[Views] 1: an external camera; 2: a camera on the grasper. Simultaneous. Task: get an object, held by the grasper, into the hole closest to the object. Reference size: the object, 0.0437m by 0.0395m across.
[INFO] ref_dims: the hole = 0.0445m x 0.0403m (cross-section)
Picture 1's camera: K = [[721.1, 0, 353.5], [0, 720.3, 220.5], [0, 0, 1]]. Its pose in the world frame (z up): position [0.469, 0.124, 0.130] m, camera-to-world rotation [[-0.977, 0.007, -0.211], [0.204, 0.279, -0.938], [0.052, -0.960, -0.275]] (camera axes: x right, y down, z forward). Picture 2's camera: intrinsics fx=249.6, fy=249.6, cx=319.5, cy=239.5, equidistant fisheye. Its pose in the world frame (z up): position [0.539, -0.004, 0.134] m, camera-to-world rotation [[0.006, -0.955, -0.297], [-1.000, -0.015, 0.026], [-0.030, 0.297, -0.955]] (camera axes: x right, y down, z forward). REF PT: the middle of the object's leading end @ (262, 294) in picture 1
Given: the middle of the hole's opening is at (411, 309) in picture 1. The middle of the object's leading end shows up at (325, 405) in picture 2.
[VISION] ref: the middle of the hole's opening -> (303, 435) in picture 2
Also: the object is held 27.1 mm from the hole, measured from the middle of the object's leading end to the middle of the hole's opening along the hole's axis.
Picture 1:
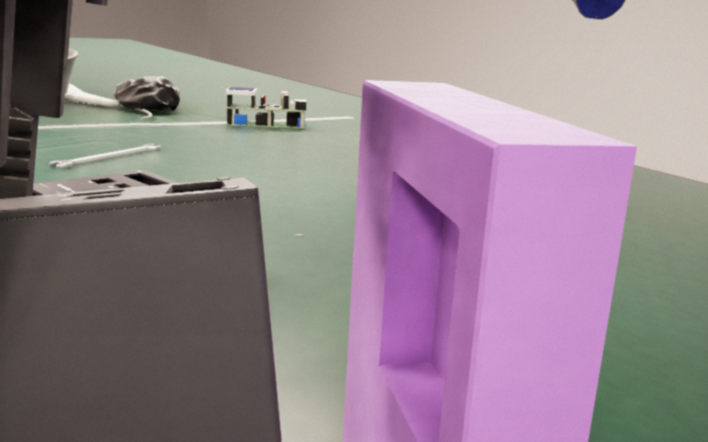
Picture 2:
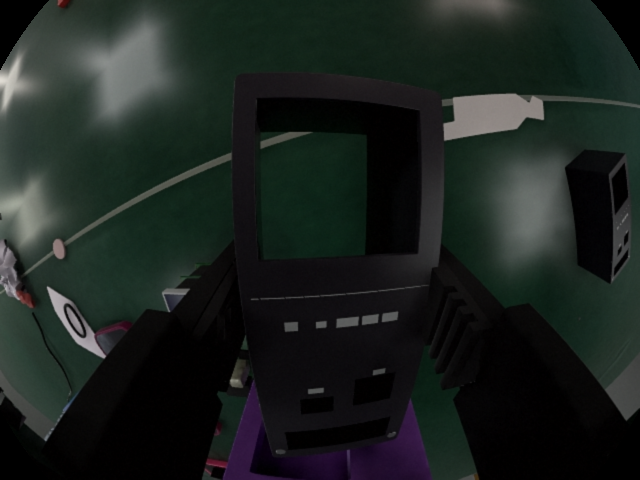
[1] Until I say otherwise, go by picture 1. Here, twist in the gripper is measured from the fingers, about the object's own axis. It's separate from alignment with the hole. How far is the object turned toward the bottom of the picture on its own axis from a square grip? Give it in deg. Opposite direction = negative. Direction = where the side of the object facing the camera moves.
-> -10

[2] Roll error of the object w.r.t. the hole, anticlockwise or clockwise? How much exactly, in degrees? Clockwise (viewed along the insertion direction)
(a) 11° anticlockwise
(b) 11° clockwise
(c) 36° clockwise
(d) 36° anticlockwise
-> a

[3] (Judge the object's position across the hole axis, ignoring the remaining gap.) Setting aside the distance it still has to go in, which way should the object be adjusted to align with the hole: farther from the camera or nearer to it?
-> Nearer

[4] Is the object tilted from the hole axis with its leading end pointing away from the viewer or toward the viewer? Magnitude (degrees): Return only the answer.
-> 1° toward

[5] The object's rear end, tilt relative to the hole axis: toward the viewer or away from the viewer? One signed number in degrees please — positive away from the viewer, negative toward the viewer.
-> 1

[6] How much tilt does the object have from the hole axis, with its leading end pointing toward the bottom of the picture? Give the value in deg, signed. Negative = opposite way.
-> -5

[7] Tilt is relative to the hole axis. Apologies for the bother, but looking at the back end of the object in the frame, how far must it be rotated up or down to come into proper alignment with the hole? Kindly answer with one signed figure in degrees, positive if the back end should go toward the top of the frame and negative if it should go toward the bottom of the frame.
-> +5°

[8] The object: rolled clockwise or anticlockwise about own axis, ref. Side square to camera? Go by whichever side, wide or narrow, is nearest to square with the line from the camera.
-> Clockwise
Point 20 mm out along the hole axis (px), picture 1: (306, 312)
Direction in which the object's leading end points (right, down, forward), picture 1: [0.98, -0.10, 0.20]
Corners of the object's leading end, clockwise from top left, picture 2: (271, 372), (360, 363), (396, 439), (273, 458)
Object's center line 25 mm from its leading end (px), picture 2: (326, 355)
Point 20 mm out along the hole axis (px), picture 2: (301, 413)
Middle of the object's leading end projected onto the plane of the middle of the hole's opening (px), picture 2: (324, 436)
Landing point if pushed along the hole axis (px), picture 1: (399, 290)

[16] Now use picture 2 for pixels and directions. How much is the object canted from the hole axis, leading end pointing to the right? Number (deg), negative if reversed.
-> 0
